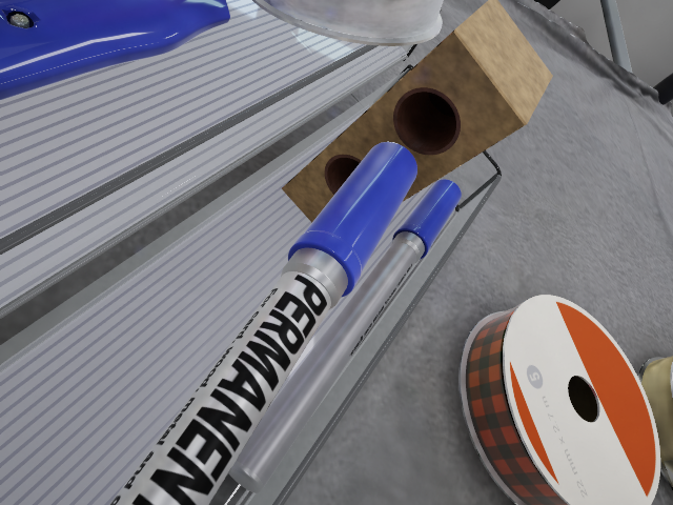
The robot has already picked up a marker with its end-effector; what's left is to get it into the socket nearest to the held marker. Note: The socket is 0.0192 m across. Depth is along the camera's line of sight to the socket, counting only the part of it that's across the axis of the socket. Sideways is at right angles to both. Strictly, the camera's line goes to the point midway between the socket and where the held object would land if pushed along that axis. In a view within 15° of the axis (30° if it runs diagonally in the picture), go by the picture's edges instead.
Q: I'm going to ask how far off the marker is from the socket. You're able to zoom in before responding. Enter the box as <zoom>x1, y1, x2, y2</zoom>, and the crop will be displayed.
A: <zoom>240, 0, 550, 310</zoom>
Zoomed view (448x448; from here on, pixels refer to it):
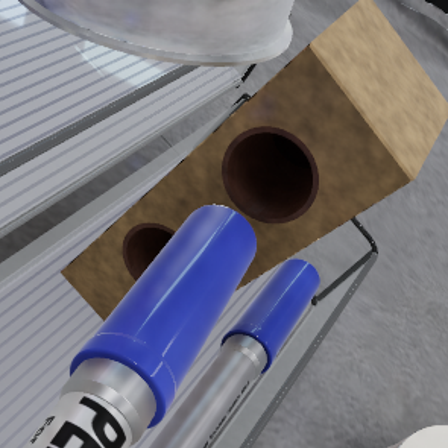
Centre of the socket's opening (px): (268, 177)
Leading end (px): (220, 238)
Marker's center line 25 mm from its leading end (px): (171, 310)
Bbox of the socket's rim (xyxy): [227, 132, 312, 218]
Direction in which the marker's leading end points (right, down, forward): [0.43, -0.64, 0.64]
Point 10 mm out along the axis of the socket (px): (250, 197)
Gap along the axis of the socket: 17.9 mm
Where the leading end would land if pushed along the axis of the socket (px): (253, 200)
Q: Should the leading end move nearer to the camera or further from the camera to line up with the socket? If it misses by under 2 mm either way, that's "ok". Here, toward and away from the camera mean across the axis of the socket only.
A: Nearer
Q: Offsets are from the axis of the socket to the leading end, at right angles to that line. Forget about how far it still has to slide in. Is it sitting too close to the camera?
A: No
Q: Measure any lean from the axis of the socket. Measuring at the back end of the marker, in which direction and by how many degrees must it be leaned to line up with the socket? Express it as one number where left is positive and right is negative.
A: +4°
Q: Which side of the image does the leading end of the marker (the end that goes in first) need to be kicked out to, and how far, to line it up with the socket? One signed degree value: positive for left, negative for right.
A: -4°
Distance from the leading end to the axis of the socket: 6.6 mm
